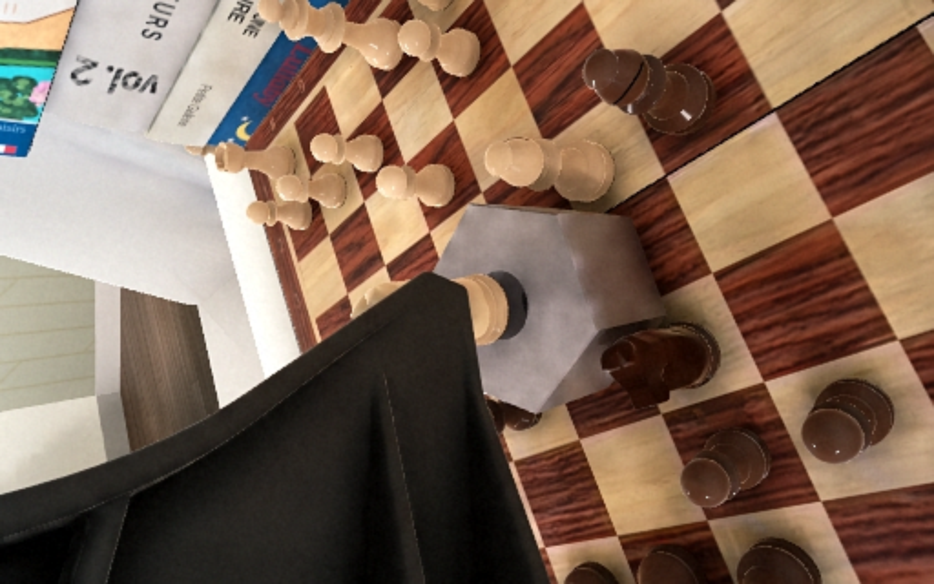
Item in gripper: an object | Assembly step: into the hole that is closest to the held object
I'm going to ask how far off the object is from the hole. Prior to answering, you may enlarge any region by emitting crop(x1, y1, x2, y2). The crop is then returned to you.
crop(420, 200, 610, 390)
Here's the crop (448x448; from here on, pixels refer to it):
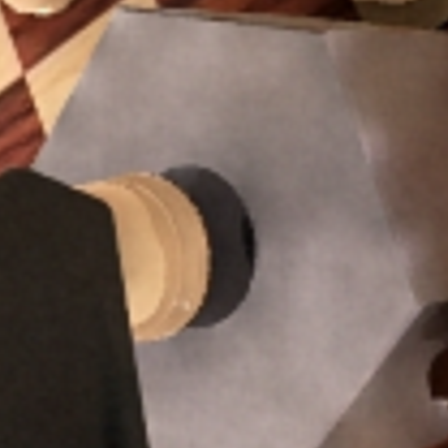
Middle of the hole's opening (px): (190, 246)
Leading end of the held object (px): (148, 256)
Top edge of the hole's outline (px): (179, 165)
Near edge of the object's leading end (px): (211, 247)
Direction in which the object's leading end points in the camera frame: [0.69, -0.06, 0.72]
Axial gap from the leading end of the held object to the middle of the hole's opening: 9.2 mm
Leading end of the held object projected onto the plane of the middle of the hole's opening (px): (203, 248)
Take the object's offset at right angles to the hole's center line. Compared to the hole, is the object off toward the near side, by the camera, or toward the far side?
Toward the near side, 1.8 mm.
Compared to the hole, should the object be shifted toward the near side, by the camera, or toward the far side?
Toward the far side, 1.8 mm.
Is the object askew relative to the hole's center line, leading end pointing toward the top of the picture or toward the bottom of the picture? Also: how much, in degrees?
0°
